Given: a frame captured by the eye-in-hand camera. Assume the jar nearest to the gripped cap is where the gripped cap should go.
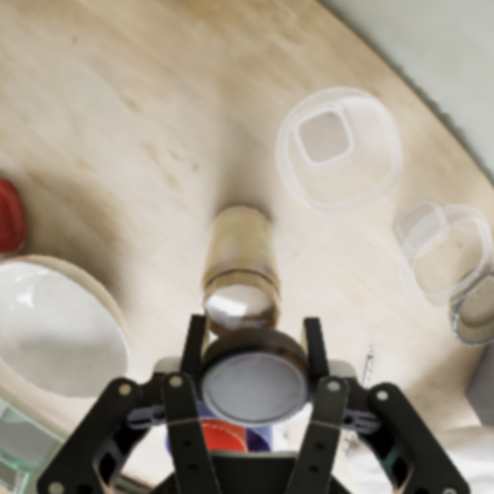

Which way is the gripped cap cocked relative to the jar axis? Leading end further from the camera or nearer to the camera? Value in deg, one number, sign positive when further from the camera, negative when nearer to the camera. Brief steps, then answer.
Leading end at [254, 369]
10 mm back along its center line: [255, 383]
If it were straight, that would be at [255, 386]
The difference has a component of 2.1 px nearer to the camera
At about 1.53 px/mm, that's 2.1 / 1.53 = 1.4 mm
Its tail end leans asin(1.4 / 10) = 8° that way, so its leading end points further from the camera
Answer: 8

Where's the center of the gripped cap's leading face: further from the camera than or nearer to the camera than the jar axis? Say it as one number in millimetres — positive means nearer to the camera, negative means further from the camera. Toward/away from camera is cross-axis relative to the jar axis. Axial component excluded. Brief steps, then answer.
Leading end at [254, 369], jar at [240, 316]
Gap along the axis ≈ 36.4 mm
Pushed straight on, it lands at [253, 321]
Its miss has a component of 4.5 px further from the camera
Scale that way ≈ 1.5 px/mm
Offset = 4.5 / 1.5 = 3.0 mm
Answer: -3.0

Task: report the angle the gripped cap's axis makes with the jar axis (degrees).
8 degrees
